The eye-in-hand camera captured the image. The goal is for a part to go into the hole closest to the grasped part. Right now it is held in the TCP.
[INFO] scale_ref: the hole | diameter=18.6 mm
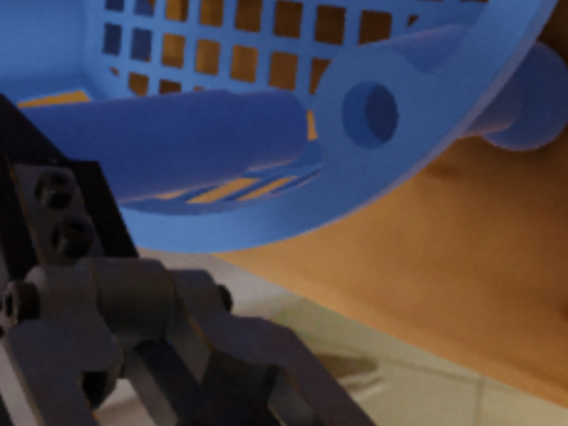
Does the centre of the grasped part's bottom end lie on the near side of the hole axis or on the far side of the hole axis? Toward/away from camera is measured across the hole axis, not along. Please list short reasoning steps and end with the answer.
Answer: Leading end at [282, 126], hole at [369, 115]
Gap along the axis ≈ 44.7 mm
Pushed straight in, it lands at [384, 113]
Its miss has a component of 15.5 px to the near side
Scale that way ≈ 3.04 px/mm
Offset = 15.5 / 3.04 = 5.1 mm
Answer: Near side

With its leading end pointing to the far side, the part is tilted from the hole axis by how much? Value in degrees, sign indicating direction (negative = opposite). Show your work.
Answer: Leading end at [282, 126]
50 mm back along its center line: [114, 150]
If it were straight, that would be at [125, 142]
The difference has a component of 11.9 px to the far side
At about 3.31 px/mm, that's 11.9 / 3.31 = 3.6 mm
Its tail end leans asin(3.6 / 50) = 4° that way, so its leading end points to the near side
Answer: -4

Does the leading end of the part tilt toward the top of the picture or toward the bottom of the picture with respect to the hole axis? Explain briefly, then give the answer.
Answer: Leading end at [282, 126]
50 mm back along its center line: [114, 150]
If it were straight, that would be at [125, 142]
The difference has a component of 7.4 px toward the bottom of the picture
At about 4.97 px/mm, that's 7.4 / 4.97 = 1.5 mm
Its tail end leans asin(1.5 / 50) = 2° that way, so its leading end points toward the top of the picture
Answer: Up
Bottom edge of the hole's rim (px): [373, 148]
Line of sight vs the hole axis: 34°
